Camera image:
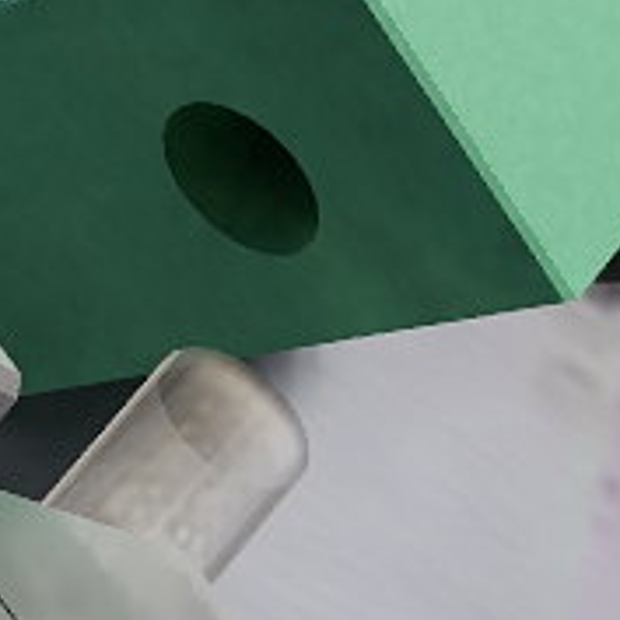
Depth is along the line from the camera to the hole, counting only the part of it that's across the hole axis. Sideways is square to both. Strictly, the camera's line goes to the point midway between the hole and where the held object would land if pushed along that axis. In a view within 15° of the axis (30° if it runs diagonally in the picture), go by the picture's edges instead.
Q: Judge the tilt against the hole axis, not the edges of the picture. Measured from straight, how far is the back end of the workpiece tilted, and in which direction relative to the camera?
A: 4°, toward the camera
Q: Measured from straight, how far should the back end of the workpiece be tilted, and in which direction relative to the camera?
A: 4°, away from the camera
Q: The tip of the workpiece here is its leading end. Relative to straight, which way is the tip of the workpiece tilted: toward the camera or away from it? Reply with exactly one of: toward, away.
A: away
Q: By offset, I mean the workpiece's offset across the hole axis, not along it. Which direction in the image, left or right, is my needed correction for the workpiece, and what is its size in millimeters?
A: Left, 9.6 mm
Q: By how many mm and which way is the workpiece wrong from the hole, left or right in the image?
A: 9.6 mm right
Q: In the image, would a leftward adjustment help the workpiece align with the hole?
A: Yes
